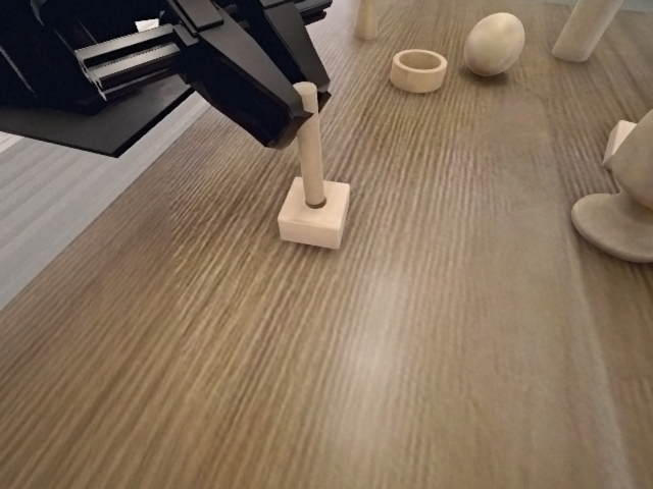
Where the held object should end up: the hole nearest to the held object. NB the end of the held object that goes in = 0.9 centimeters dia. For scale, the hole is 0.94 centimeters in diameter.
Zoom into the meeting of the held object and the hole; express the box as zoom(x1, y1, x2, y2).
zoom(260, 120, 380, 240)
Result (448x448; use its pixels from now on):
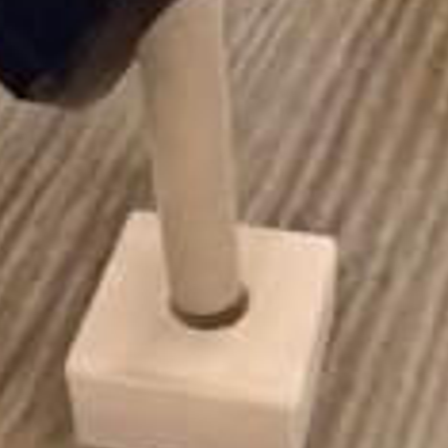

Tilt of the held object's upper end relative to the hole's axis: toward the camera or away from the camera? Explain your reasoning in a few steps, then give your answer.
If it were straight, the held object would be seen about 46° from end-on
It's seen about 49° from end-on
Its upper end leans 49 - 46 = 3° away from the camera, so its leading end points toward the camera
So: away

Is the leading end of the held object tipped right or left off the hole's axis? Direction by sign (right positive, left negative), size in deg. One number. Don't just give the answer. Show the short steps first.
Leading end at [205, 290]
30 mm back along its center line: [186, 71]
If it were straight, that would be at [197, 80]
The difference has a component of 10.9 px left
At about 9.72 px/mm, that's 10.9 / 9.72 = 1.1 mm
Its upper end leans asin(1.1 / 30) = 2° that way, so its leading end points right
So: 2

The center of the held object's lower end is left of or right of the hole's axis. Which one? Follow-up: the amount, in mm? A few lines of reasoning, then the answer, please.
Leading end at [205, 290], hole at [209, 298]
Gap along the axis ≈ 2.1 mm
Pushed straight in, it lands at [206, 302]
Its miss has a component of 3.8 px left
Scale that way ≈ 8.04 px/mm
Offset = 3.8 / 8.04 = 0.5 mm
So: left, 0.5 mm
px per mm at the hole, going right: 8.0
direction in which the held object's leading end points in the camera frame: [0.04, 0.65, 0.76]
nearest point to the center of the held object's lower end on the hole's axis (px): [209, 286]
